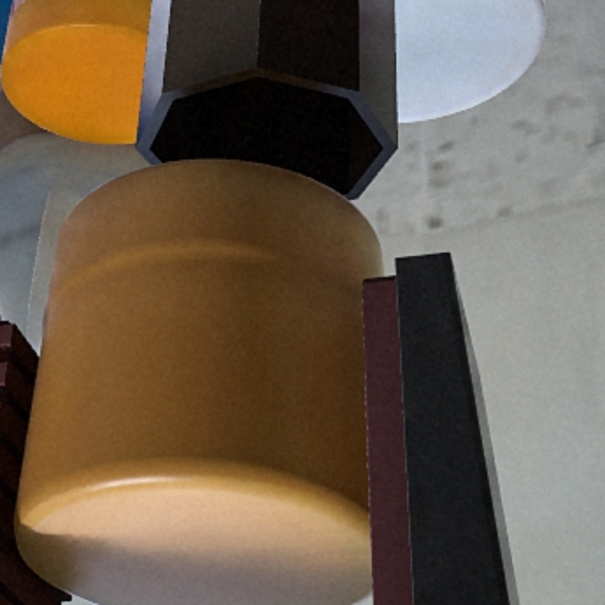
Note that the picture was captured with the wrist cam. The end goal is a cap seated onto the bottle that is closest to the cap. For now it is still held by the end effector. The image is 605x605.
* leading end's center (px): (218, 258)
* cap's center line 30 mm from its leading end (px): (204, 539)
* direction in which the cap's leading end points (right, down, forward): [0.08, -0.79, 0.61]
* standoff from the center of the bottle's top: 14.9 mm
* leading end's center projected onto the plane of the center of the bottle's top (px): (226, 138)
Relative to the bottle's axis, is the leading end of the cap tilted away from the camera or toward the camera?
away
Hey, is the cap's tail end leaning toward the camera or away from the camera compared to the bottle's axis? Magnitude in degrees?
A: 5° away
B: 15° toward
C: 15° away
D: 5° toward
D
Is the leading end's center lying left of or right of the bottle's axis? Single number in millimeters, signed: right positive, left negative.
-4.2
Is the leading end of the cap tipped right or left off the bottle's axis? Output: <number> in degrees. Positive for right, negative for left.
-1
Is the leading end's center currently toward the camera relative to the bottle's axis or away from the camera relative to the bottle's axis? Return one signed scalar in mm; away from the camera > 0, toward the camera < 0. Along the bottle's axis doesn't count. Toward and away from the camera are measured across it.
-1.9
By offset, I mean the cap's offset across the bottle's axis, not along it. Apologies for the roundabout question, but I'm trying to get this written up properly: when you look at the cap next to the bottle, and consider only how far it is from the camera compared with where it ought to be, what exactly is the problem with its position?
It's too close to the camera
